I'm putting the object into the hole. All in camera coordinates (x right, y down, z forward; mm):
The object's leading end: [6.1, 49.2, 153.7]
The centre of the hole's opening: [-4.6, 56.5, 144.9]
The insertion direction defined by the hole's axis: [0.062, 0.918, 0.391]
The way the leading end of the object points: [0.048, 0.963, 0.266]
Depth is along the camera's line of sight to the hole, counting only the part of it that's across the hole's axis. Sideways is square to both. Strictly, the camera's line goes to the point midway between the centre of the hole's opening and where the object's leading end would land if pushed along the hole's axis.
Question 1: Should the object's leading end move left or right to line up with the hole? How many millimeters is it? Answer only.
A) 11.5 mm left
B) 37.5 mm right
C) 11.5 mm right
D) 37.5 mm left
A
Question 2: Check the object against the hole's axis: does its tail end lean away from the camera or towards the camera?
away
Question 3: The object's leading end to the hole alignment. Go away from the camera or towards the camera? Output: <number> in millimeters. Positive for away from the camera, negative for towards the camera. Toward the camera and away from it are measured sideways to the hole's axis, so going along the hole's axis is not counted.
-10.4
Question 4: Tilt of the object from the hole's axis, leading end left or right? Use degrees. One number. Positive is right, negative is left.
-1
